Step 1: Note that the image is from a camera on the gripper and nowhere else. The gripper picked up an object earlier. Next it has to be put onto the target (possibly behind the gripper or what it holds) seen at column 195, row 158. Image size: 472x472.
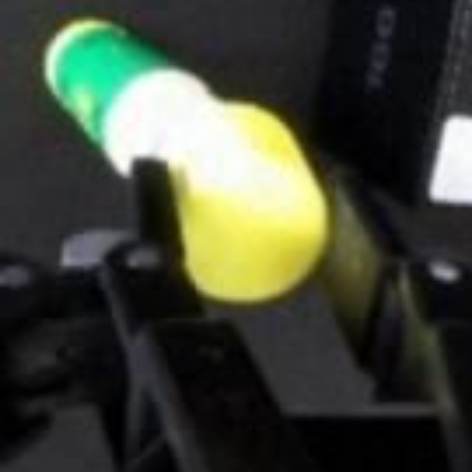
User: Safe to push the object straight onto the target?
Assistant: No. Tilt the object's back end 12° to the right and 6° toward the top of the picture, pivoting on its leading end. Move the object 4.9 mm to the left. Then slide it straight on.

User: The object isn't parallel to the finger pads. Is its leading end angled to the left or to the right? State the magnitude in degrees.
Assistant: 0°
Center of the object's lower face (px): (229, 171)
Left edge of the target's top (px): (140, 161)
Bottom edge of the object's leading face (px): (223, 235)
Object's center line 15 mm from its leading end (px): (239, 201)
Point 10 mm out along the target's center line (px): (210, 172)
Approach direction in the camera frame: [-0.18, -0.39, 0.90]
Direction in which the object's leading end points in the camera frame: [0.03, -0.49, 0.87]
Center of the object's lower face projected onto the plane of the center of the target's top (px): (216, 160)
